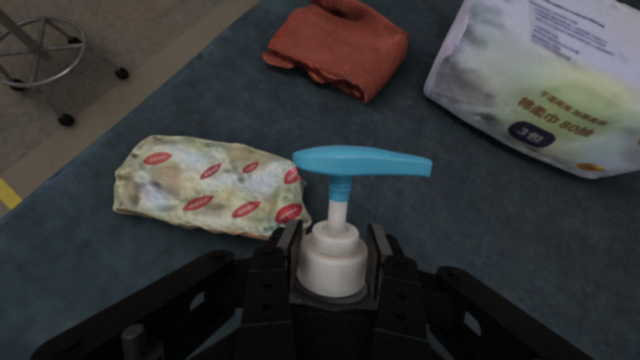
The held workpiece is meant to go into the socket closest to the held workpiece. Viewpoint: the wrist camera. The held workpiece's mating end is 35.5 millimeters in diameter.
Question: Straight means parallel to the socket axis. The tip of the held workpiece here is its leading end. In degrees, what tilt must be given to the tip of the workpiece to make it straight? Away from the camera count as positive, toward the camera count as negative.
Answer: -4.8°

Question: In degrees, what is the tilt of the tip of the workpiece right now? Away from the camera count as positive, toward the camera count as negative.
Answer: +4.8°

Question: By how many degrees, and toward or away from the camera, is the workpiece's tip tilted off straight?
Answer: 4.8 degrees, away from the camera.

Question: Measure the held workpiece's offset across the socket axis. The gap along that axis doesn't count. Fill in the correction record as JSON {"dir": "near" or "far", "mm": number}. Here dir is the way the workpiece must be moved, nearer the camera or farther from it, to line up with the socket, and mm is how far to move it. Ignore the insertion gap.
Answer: {"dir": "far", "mm": 6.2}

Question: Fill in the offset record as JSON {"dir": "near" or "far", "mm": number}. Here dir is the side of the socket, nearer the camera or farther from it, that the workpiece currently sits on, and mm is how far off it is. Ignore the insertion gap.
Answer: {"dir": "near", "mm": 6.2}

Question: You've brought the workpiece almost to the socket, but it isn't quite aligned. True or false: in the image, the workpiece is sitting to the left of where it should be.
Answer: False

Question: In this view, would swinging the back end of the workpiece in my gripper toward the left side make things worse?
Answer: Yes

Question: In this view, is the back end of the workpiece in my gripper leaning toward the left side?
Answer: Yes
